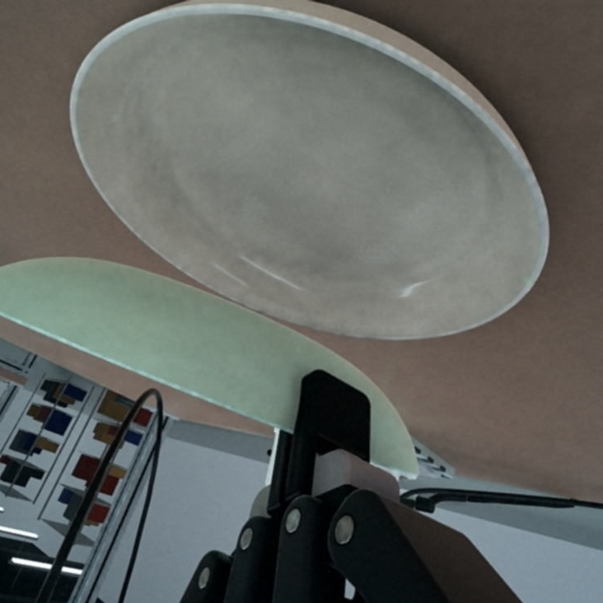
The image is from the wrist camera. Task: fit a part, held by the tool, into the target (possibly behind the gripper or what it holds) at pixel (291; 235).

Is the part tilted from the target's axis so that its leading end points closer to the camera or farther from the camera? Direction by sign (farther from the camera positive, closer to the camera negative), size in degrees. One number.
-12

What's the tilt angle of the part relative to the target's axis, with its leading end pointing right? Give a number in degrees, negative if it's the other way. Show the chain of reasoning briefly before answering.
Leading end at (228, 322)
30 mm back along its center line: (202, 383)
If it were straight, that would be at (202, 382)
The difference has a component of 0.8 px left
At about 2.26 px/mm, that's 0.8 / 2.26 = 0.4 mm
Its tail end leans asin(0.4 / 30) = 1° that way, so its leading end points right
Answer: 1

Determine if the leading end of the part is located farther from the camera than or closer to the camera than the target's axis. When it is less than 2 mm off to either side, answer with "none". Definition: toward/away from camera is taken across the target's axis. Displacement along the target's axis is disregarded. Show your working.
Leading end at (228, 322), target at (291, 235)
Gap along the axis ≈ 38.4 mm
Pushed straight in, it lands at (256, 254)
Its miss has a component of 30.5 px farther from the camera
Scale that way ≈ 1.06 px/mm
Offset = 30.5 / 1.06 = 28.8 mm
Answer: farther
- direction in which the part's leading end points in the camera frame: [0.37, -0.91, 0.17]
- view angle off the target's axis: 59°
